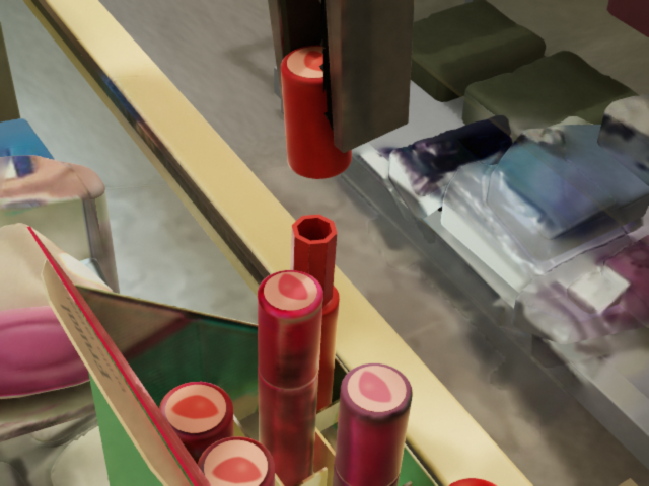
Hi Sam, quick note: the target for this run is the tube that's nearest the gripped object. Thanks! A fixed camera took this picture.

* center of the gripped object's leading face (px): (319, 159)
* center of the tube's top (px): (314, 228)
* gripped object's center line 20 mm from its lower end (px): (316, 96)
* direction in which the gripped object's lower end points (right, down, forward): [0.03, 0.73, 0.69]
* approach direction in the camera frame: [-0.04, 0.73, 0.68]
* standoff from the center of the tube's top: 25.0 mm
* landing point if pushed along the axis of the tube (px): (316, 229)
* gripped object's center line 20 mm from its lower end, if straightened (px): (322, 96)
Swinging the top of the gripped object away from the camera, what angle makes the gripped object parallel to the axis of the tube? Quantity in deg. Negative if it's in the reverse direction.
1
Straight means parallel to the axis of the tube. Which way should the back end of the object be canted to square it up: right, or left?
It should be canted right.
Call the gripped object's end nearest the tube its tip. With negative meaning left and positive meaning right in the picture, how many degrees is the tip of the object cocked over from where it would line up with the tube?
4°
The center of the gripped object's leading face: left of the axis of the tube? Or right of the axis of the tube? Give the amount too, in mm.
0.5 mm right
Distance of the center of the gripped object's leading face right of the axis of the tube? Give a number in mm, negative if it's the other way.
0.5
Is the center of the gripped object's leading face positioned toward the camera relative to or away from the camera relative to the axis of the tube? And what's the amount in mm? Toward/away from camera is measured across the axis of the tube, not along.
0.4 mm toward
